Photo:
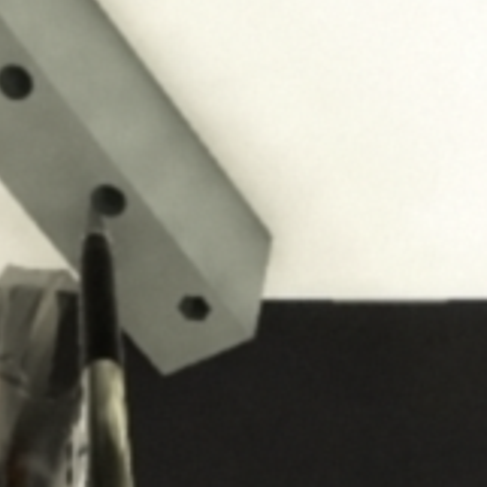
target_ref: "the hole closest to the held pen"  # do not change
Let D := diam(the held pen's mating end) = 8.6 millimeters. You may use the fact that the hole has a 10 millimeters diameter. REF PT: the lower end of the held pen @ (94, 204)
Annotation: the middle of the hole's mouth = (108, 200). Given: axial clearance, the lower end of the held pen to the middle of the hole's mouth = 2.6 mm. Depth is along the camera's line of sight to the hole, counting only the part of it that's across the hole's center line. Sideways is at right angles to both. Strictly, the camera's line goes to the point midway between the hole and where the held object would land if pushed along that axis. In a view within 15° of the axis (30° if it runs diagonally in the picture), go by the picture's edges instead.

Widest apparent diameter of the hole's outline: 37 px
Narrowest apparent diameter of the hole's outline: 30 px
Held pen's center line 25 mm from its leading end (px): (96, 255)
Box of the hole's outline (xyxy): [90, 184, 126, 216]
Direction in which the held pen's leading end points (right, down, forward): [-0.05, -0.40, 0.91]
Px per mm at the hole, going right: 3.7
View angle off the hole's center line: 34°
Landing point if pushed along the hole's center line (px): (96, 199)
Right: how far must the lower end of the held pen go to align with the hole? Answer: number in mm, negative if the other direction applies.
+3.0
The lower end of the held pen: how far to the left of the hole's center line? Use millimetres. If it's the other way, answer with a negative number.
+3.0
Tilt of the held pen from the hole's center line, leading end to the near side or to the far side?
Far side
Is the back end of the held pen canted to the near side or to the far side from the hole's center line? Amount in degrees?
8° to the near side
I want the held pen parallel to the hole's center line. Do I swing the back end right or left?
Left
